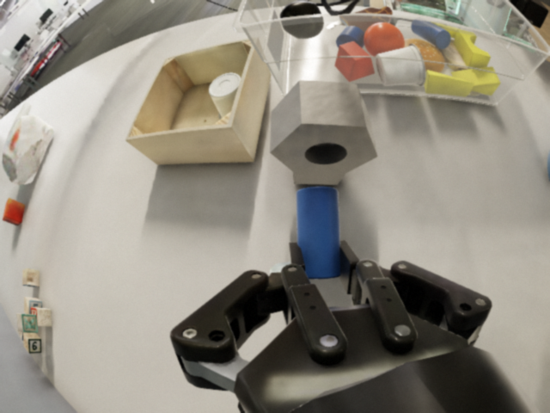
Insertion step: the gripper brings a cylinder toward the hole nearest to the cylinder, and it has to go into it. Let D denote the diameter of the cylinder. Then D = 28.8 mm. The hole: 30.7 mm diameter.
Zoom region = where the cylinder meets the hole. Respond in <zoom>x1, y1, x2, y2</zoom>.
<zoom>250, 110, 460, 320</zoom>
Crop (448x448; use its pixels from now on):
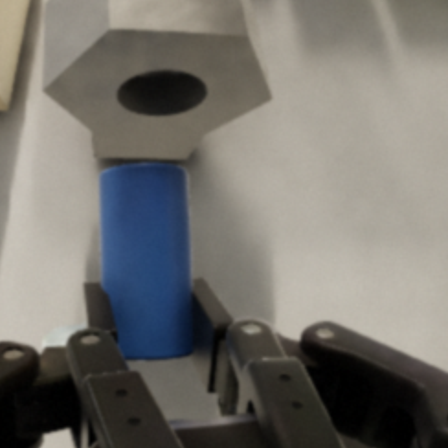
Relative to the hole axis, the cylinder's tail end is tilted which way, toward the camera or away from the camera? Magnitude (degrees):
away, 8.8 deg
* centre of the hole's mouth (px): (162, 94)
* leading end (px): (143, 172)
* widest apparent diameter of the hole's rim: 91 px
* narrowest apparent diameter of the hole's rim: 45 px
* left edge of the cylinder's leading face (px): (98, 174)
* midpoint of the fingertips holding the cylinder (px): (141, 309)
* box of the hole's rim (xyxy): [116, 70, 207, 115]
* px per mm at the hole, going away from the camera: 1.5
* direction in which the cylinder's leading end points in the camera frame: [-0.01, -0.99, 0.16]
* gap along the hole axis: 27.2 mm
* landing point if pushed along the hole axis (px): (139, 98)
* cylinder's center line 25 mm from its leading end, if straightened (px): (145, 249)
